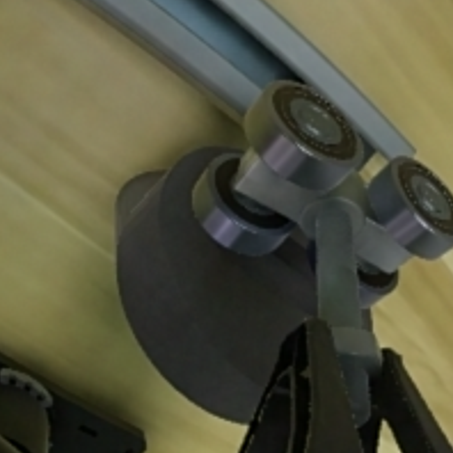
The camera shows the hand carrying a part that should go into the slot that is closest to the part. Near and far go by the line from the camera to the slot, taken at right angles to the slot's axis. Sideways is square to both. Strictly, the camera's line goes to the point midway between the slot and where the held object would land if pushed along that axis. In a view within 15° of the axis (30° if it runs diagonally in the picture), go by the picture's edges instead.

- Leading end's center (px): [293, 242]
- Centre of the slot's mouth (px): [283, 263]
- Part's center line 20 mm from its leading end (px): [326, 209]
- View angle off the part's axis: 51.3 degrees

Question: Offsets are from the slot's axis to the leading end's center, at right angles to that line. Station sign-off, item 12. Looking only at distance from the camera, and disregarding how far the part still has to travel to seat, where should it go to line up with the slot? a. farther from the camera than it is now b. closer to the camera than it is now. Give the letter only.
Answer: a

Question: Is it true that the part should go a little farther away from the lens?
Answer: Yes

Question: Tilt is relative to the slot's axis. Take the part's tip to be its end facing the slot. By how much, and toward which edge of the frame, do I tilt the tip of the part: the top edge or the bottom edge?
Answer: 8.2° toward the top edge

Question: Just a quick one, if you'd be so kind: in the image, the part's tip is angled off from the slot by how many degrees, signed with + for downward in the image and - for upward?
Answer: +8.2°

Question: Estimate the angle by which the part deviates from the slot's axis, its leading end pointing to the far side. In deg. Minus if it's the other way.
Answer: 7.5

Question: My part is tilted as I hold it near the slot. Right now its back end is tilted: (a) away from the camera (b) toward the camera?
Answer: b
